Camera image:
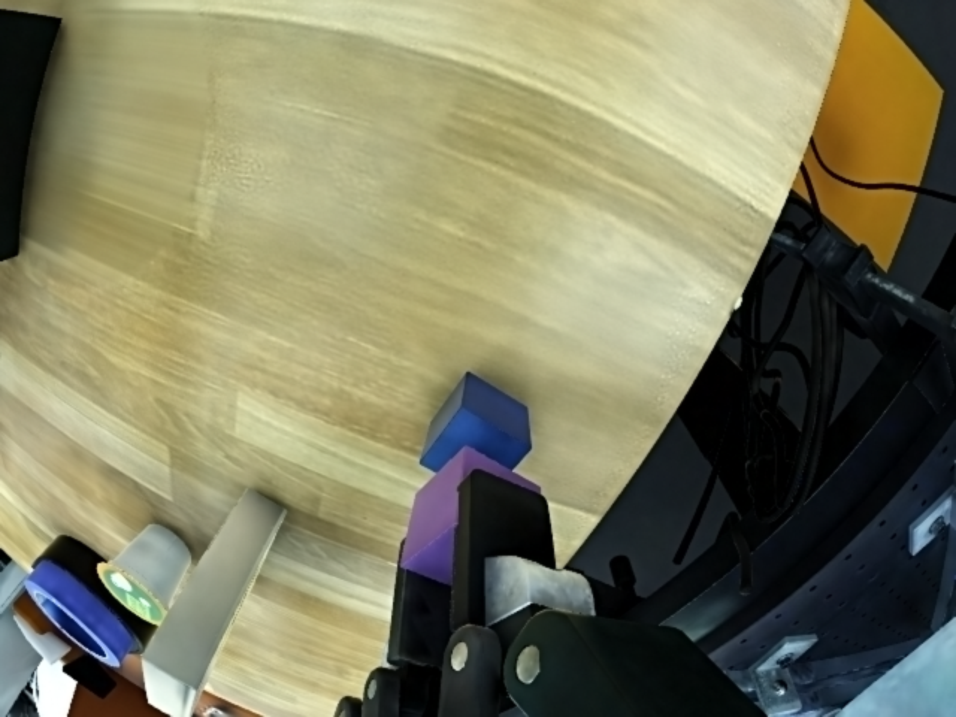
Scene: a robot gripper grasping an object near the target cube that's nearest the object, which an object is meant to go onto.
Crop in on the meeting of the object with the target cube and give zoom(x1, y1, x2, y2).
zoom(390, 350, 620, 580)
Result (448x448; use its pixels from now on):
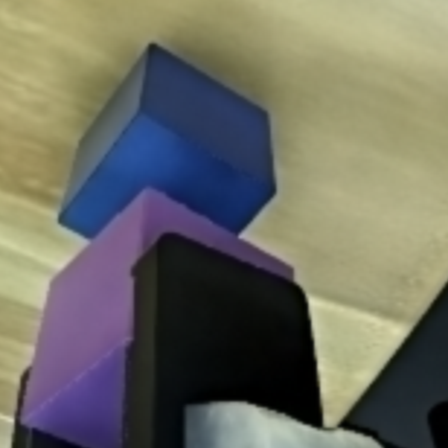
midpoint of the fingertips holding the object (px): [155, 332]

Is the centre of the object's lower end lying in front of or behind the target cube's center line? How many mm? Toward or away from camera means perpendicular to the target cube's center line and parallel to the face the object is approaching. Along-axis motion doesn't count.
0.7 mm behind
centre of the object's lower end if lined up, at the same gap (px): [158, 270]
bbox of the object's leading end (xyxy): [48, 182, 296, 349]

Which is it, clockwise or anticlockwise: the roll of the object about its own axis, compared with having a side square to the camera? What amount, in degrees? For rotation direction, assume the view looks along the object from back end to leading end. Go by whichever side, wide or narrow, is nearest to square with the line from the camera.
33° clockwise
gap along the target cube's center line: 15.0 mm

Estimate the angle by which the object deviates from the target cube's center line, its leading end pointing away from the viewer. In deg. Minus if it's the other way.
-8

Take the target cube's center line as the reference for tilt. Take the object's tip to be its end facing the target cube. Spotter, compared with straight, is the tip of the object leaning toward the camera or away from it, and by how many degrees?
Toward the camera, 8°
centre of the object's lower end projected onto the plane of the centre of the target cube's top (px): [174, 213]
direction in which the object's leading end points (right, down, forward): [0.06, -0.52, 0.85]
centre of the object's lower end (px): [169, 274]
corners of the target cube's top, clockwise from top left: [139, 110], [280, 192], [187, 294], [54, 223]
